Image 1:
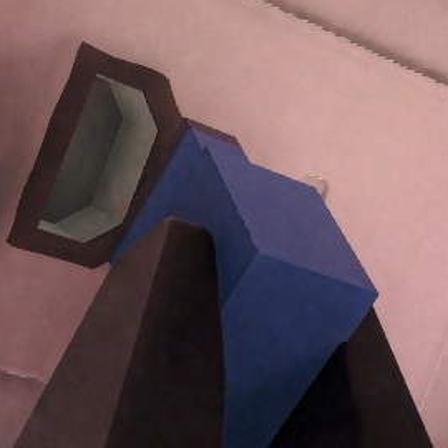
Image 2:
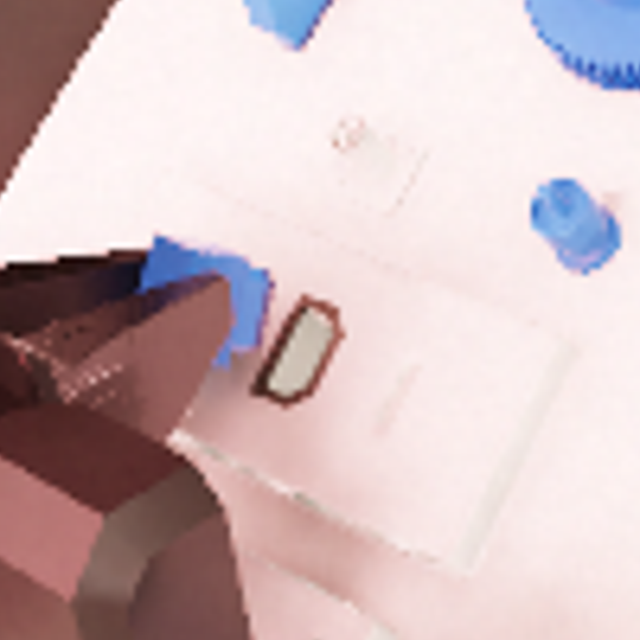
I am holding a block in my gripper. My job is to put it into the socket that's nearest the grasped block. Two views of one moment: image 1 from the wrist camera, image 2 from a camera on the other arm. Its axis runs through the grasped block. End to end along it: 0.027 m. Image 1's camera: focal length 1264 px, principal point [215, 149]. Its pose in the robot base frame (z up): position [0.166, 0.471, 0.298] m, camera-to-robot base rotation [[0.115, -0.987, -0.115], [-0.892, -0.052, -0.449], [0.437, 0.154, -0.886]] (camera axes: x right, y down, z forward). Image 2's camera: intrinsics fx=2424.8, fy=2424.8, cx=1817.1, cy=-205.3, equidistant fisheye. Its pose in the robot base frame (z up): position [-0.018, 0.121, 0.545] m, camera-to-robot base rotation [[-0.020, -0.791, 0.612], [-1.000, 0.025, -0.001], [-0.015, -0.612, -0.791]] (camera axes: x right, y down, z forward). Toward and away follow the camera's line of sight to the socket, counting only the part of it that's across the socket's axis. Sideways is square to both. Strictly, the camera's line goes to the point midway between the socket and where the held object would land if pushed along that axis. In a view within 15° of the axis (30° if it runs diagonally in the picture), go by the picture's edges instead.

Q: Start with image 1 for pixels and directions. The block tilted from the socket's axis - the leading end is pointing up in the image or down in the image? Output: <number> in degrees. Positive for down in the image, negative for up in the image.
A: -22.8
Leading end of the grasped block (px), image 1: [178, 197]
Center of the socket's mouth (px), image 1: [105, 164]
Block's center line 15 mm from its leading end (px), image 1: [217, 286]
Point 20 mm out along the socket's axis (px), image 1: [178, 198]
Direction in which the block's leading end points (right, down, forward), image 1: [-0.26, -0.50, 0.83]
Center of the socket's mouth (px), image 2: [301, 353]
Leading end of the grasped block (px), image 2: [254, 310]
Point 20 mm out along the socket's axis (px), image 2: [249, 306]
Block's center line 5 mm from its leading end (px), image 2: [237, 307]
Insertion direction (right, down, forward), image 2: [0.01, 0.61, 0.79]
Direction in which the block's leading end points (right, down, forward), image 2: [0.12, 0.27, 0.95]
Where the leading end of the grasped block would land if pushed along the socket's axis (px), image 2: [303, 354]
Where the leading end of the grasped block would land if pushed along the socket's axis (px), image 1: [109, 166]

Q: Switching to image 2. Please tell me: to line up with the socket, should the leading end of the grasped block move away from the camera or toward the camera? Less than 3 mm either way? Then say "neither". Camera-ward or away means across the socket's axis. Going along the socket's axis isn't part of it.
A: neither
